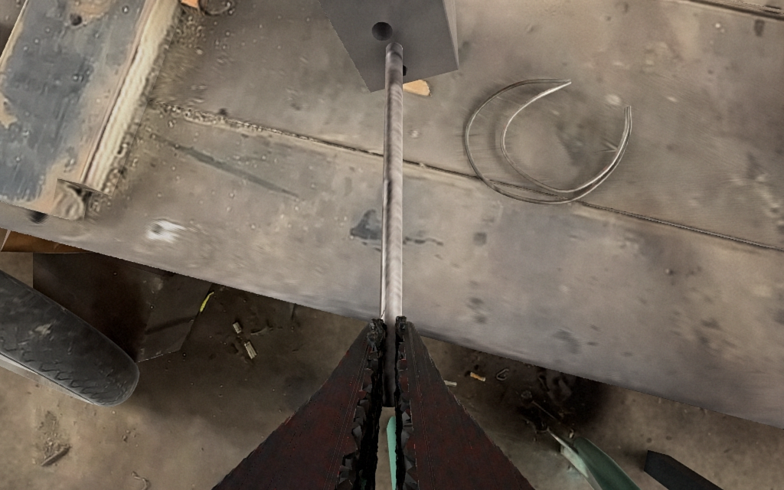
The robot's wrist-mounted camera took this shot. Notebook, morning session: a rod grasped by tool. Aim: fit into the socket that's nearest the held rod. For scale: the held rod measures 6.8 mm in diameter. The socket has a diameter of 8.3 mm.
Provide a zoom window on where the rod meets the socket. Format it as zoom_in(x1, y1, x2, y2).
zoom_in(350, 0, 460, 110)
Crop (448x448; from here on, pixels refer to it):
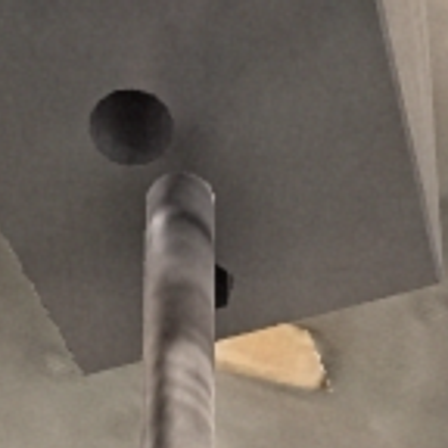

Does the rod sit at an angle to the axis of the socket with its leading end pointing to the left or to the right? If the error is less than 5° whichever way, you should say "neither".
neither

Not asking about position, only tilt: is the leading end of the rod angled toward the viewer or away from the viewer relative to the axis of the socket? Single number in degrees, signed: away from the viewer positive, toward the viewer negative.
1.5

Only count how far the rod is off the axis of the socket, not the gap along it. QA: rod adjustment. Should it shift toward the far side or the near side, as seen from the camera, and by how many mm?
Near side, 5 mm

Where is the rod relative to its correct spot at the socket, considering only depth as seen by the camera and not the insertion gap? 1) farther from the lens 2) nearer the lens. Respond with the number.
1

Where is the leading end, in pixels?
[180, 202]

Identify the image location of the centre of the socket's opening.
[131, 128]

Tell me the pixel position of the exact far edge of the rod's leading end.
[179, 231]

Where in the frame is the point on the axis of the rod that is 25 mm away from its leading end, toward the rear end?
[177, 404]

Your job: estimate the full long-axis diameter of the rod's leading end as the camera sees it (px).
68 px

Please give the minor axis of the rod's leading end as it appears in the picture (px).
59 px

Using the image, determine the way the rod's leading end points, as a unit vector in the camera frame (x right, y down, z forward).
[0.01, -0.94, 0.34]

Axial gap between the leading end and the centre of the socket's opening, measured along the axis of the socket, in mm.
4 mm

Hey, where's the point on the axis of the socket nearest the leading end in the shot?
[130, 159]

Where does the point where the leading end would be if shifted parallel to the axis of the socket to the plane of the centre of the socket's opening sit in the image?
[180, 171]

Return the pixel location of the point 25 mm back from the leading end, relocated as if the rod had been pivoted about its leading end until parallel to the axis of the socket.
[177, 409]
